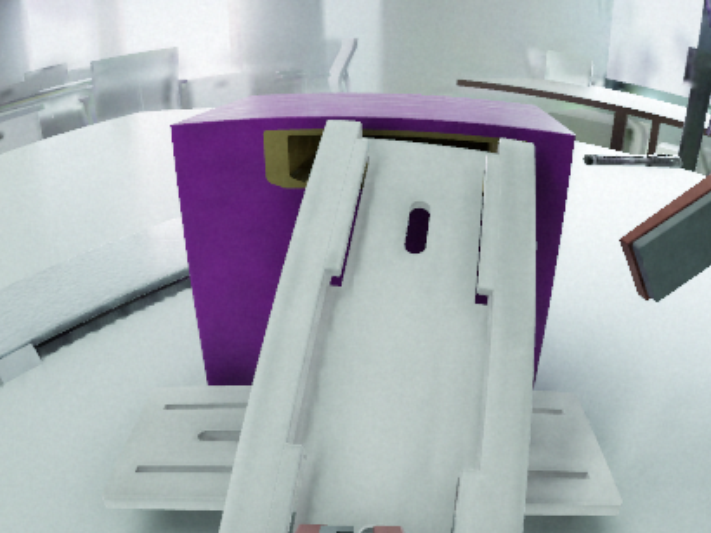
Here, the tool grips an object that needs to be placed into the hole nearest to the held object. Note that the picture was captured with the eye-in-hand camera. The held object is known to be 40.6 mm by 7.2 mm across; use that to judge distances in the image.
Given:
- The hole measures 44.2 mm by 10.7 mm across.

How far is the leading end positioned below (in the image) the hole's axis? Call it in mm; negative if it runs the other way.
-5.6

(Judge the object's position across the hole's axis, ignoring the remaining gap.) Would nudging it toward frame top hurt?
Yes
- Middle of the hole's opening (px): (393, 160)

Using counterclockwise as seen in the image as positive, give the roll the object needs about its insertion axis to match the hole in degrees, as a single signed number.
3

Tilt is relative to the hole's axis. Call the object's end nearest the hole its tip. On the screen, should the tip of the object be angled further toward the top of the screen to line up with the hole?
No
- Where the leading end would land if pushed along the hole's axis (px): (430, 137)
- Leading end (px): (429, 139)
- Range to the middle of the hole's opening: 12.9 cm
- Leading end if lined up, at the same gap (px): (392, 163)

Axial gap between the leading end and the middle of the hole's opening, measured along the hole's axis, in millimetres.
Can't tell exactly when looking along the axis: about 0 to 10 mm. A side view would help.

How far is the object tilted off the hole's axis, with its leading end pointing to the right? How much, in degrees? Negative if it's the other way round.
2
